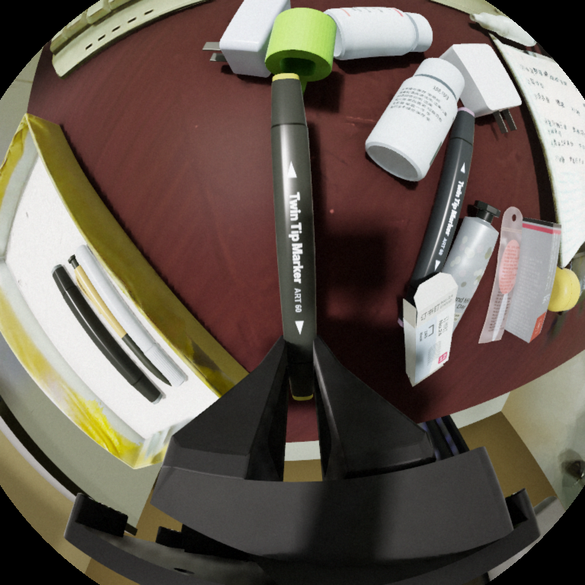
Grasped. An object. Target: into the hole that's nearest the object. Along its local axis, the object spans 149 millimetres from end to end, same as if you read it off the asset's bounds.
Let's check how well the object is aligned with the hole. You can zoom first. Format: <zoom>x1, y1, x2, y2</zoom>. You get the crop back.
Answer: <zoom>170, 0, 370, 200</zoom>
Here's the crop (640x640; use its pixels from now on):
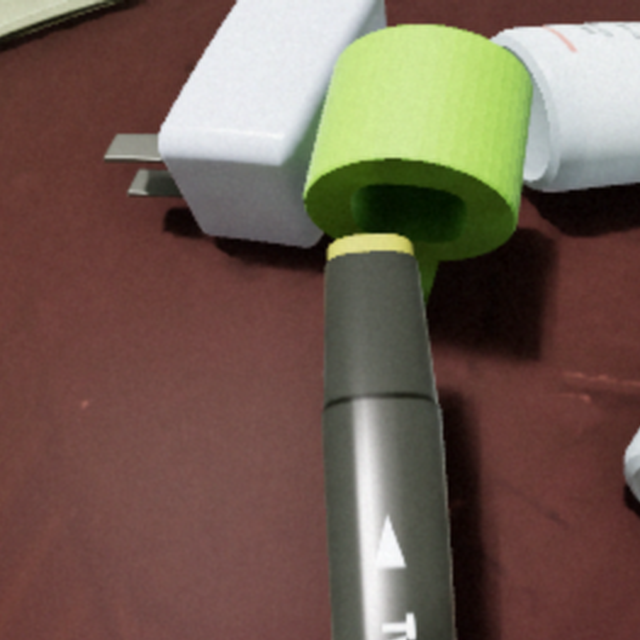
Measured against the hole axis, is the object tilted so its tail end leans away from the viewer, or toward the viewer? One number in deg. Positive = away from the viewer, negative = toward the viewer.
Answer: -2
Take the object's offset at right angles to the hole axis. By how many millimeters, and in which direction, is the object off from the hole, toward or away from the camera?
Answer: 3 mm toward the camera
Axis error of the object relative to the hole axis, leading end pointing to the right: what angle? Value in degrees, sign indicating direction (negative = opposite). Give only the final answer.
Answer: -10
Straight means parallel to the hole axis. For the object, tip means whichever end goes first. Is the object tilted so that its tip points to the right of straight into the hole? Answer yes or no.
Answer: no
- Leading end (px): (370, 252)
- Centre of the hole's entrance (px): (409, 214)
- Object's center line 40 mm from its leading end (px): (387, 523)
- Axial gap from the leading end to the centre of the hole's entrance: 10 mm
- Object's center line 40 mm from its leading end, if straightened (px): (327, 523)
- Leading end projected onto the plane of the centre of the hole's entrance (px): (380, 198)
